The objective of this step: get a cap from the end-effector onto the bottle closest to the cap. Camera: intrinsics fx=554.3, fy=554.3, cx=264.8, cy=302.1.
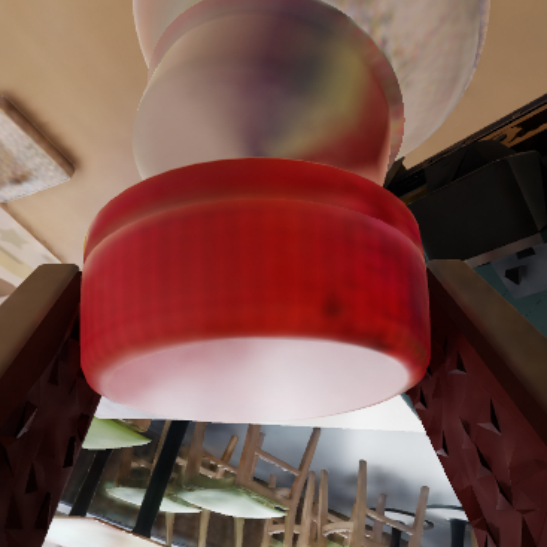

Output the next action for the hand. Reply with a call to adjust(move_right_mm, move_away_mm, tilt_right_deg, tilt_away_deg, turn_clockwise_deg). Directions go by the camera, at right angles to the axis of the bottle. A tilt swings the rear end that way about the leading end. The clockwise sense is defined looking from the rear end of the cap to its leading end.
adjust(-3.6, 0.9, -16, -5, 0)
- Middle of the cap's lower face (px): [254, 259]
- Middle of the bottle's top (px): [252, 179]
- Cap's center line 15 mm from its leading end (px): [257, 372]
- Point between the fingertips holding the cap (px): [254, 323]
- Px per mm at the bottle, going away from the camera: 4.9
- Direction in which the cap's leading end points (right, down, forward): [-0.03, -0.91, 0.41]
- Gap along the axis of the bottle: 13.7 mm
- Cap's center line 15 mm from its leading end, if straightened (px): [222, 361]
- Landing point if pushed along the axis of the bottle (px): [277, 183]
